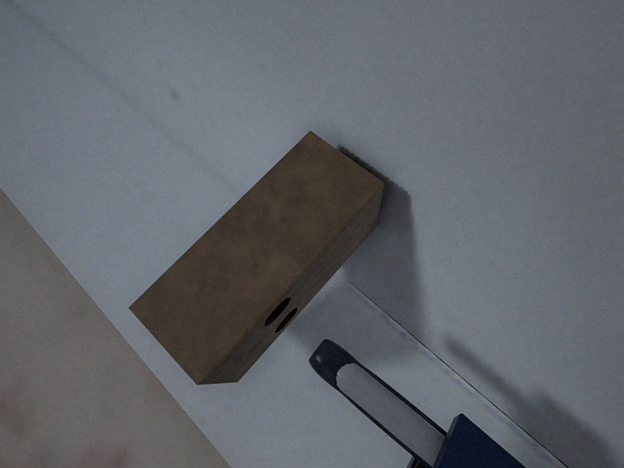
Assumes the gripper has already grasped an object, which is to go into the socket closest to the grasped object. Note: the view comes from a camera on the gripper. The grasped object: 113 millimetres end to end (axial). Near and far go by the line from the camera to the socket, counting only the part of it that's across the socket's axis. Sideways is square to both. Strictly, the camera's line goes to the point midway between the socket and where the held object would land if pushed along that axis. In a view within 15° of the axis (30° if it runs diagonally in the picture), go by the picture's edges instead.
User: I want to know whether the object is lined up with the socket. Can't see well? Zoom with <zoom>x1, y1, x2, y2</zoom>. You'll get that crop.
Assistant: <zoom>240, 238, 470, 468</zoom>
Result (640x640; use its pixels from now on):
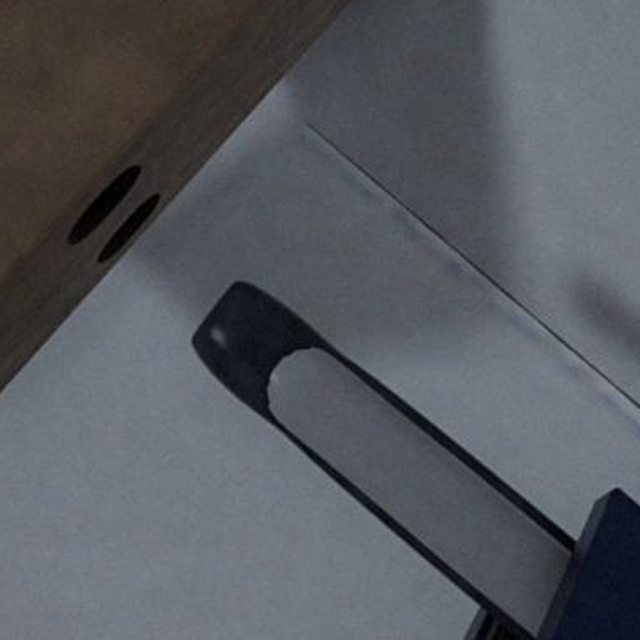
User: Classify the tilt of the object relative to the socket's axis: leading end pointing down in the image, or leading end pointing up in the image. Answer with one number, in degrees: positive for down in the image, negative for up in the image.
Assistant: 3
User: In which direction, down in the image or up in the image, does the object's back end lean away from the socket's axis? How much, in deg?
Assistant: Up, 3°
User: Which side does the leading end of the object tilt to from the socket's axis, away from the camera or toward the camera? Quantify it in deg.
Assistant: Toward, 2°
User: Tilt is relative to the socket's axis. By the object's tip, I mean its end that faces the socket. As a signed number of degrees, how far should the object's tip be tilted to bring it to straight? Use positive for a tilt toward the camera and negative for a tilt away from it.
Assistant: -2°
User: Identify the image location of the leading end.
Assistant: x=213, y=309
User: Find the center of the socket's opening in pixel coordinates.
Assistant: x=104, y=204
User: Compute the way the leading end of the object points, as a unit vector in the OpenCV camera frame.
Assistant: [-0.78, -0.58, 0.25]
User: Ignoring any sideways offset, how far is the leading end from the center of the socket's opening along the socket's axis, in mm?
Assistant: 16.4 mm
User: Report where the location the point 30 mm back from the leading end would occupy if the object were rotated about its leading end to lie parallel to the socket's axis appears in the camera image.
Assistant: x=439, y=522
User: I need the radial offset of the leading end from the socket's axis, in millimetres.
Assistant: 0.4 mm
